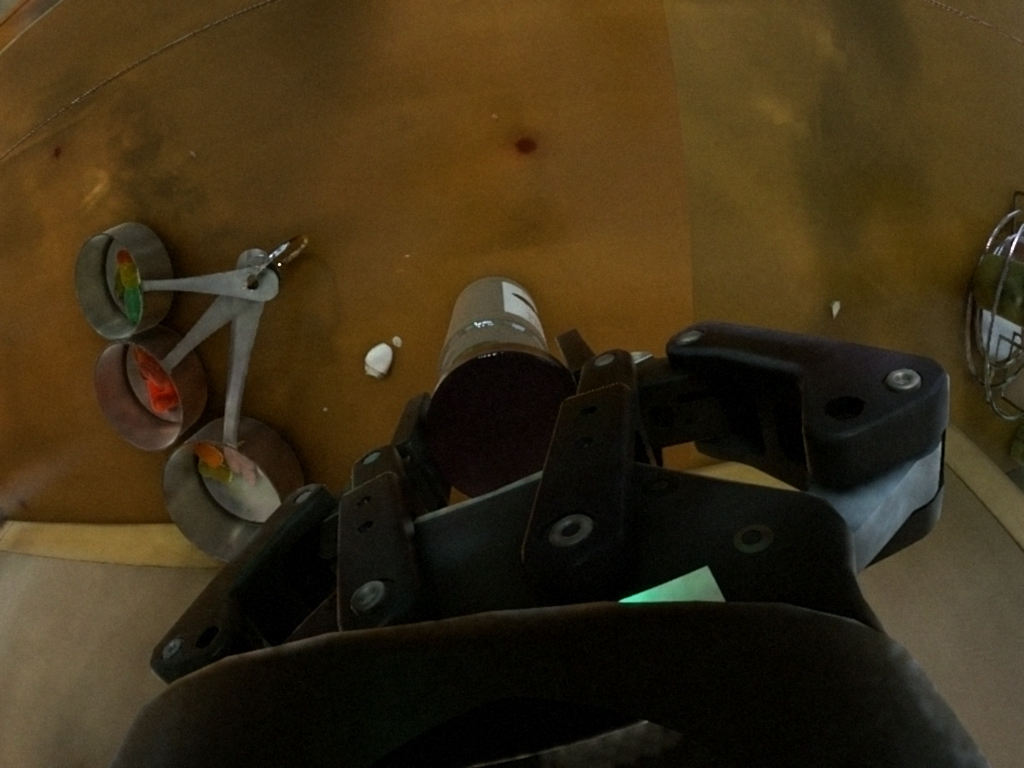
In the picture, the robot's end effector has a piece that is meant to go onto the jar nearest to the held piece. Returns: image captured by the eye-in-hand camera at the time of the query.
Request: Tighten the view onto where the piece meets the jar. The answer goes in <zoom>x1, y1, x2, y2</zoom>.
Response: <zoom>370, 220, 650, 500</zoom>
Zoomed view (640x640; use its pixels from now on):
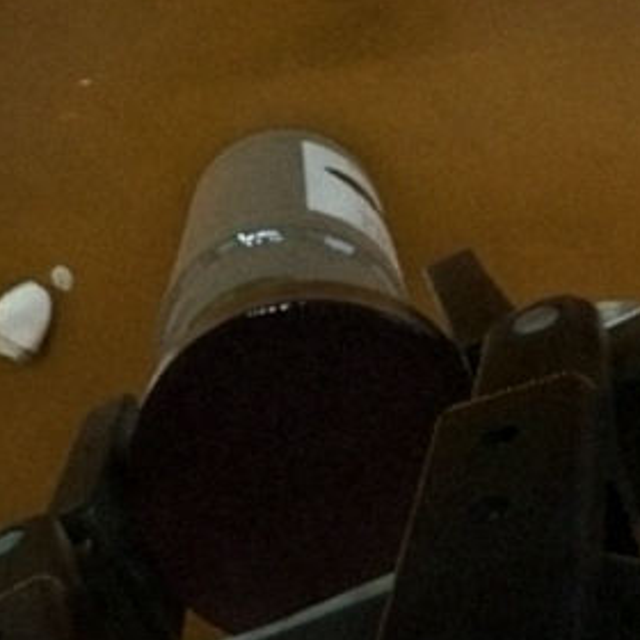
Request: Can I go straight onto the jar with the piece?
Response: No. Tilt the piece's rear end 8.6° away from the camera, pivoting on its leading end. Shift the piece 3.6 mm left and 4.0 mm away from the camera. Then guide it straight on.
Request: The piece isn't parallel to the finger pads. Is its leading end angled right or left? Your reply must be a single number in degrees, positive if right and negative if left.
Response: -0.1
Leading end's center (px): (315, 454)
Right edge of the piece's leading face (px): (492, 449)
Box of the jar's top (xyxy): [159, 261, 414, 494]
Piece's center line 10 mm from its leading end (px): (315, 483)
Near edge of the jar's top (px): (281, 260)
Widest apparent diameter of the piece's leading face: 353 px
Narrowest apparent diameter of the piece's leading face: 331 px
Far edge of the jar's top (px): (290, 494)
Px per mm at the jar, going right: 6.7
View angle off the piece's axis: 19.9°
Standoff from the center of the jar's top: 29.9 mm
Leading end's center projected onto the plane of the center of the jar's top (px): (309, 357)
